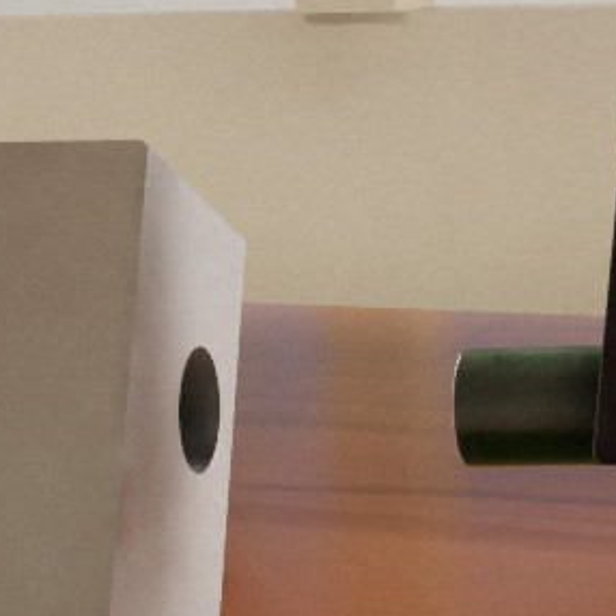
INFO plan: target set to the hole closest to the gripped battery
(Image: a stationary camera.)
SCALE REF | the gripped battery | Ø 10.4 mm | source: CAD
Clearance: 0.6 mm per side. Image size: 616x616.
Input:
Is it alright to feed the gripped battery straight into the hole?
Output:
Yes. It's lined up and straight, so push it straight in.
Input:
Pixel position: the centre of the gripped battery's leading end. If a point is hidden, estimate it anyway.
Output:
(462, 408)
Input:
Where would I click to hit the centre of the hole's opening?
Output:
(200, 410)
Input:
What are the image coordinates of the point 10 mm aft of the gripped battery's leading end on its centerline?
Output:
(575, 405)
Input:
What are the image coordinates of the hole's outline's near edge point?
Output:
(178, 410)
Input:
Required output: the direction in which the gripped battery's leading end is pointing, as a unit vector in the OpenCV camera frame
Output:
[-0.98, 0.02, 0.18]
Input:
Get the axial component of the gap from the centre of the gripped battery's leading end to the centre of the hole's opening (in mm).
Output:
24.2 mm
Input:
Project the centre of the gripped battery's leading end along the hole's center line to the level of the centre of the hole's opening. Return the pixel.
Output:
(199, 405)
